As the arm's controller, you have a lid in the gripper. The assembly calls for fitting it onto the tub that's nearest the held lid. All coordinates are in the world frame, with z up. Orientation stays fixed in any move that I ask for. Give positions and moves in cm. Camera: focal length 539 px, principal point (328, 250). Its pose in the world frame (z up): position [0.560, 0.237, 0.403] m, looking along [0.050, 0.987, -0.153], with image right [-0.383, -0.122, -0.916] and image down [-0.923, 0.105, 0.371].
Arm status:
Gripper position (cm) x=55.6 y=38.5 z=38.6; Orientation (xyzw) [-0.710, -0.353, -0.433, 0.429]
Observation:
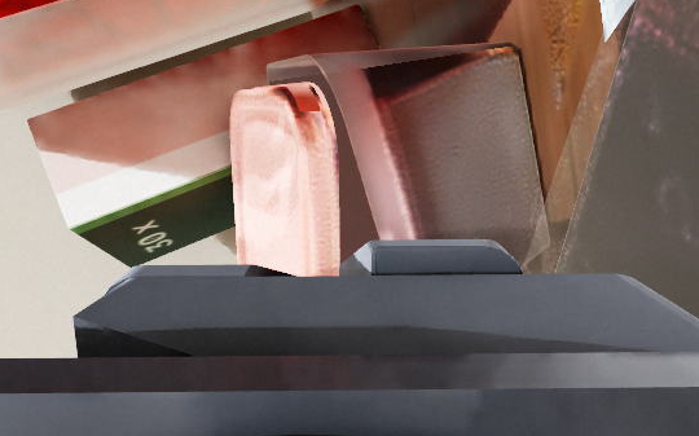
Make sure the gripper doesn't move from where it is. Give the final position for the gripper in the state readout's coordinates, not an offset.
x=55.6 y=38.5 z=38.6
